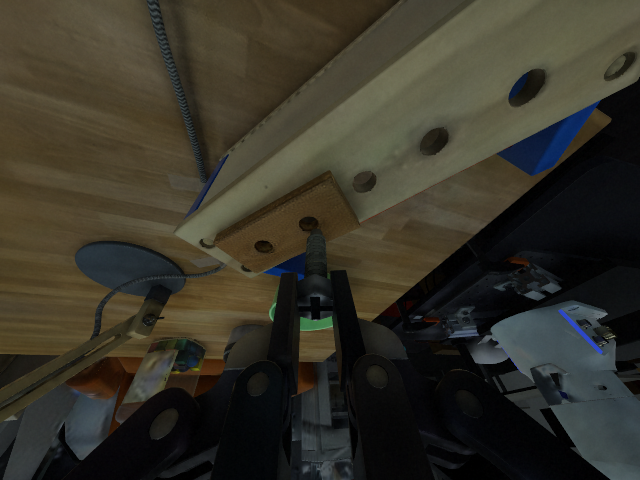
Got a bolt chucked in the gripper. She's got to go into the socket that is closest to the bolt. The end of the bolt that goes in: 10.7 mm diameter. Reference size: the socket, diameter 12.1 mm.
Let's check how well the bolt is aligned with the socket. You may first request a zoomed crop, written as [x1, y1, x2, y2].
[260, 190, 370, 300]
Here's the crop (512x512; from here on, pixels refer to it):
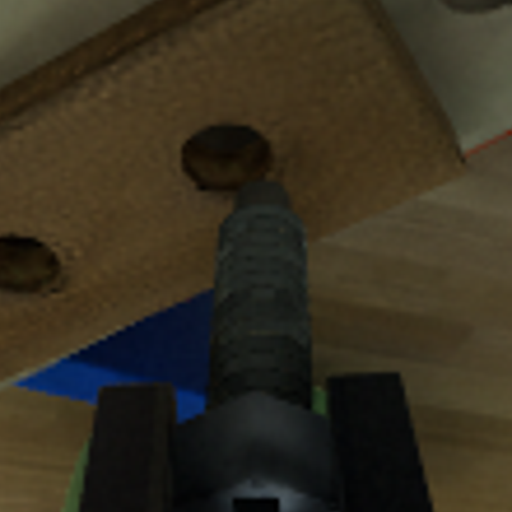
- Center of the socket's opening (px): [227, 160]
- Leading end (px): [262, 200]
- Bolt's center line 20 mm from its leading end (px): [261, 307]
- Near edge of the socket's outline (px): [224, 124]
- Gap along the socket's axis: 8 mm
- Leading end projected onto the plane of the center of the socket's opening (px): [259, 160]
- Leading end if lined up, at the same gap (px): [229, 200]
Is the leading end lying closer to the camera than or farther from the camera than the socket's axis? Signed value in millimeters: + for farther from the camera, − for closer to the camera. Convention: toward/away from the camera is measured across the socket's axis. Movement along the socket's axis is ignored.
0
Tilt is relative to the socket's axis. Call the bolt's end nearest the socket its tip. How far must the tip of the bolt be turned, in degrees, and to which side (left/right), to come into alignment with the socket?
3 degrees, left
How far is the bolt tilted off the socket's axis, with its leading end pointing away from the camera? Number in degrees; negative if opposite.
7
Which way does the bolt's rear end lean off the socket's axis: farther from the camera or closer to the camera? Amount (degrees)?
7° closer
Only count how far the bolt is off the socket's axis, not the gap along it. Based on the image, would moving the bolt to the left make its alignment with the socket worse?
No
